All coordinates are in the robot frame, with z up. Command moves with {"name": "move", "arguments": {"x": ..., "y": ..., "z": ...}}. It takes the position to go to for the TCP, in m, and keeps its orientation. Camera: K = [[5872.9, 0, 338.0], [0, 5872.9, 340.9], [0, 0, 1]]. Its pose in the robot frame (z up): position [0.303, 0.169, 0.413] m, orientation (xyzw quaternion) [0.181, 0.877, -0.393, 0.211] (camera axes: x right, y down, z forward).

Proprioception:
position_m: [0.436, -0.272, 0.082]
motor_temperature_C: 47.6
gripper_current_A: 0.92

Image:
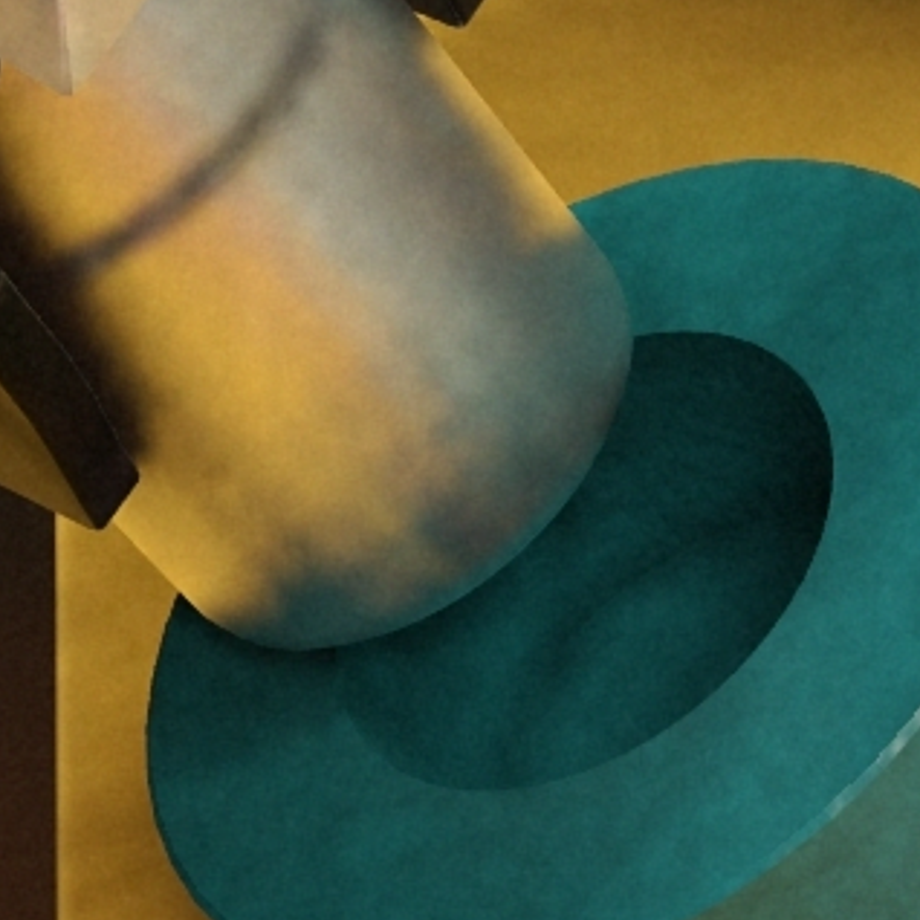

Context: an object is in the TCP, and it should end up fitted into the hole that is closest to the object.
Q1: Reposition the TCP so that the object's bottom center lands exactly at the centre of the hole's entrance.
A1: {"name": "move", "arguments": {"x": 0.424, "y": -0.251, "z": 0.080}}
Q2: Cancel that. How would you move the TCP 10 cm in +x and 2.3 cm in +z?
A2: {"name": "move", "arguments": {"x": 0.536, "y": -0.272, "z": 0.105}}
